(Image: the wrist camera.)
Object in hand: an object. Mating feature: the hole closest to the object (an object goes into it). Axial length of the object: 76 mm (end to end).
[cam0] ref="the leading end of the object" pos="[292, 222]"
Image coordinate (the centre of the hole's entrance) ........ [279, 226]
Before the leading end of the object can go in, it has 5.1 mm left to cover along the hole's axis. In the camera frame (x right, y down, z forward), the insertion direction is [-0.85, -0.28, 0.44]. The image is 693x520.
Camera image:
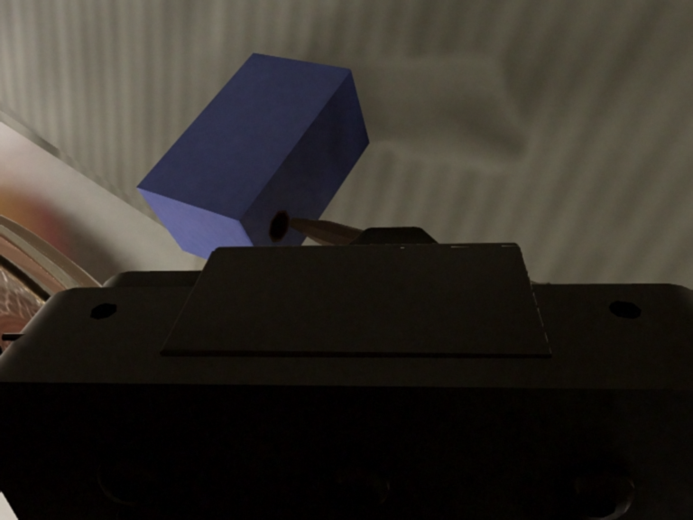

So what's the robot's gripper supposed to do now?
Tilt the object's rear end 6° further from the camera, pivoting on its leading end. Move the object 2 mm toward the bottom of the picture and 2 mm further from the camera. Then slide it straight in.
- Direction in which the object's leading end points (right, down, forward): [-0.80, -0.27, 0.54]
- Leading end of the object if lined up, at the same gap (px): [293, 230]
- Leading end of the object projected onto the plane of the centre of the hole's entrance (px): [278, 217]
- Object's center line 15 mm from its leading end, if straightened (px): [336, 235]
